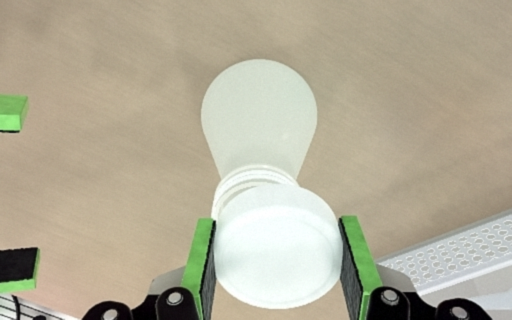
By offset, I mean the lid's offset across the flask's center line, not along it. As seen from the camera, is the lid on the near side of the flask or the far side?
near
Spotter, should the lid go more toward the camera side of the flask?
No
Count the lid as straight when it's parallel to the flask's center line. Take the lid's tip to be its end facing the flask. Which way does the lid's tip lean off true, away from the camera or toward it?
Toward
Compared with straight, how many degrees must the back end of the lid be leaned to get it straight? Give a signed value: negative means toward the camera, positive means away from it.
-2°
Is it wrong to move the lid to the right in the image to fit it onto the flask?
Yes
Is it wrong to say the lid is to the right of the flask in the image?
No
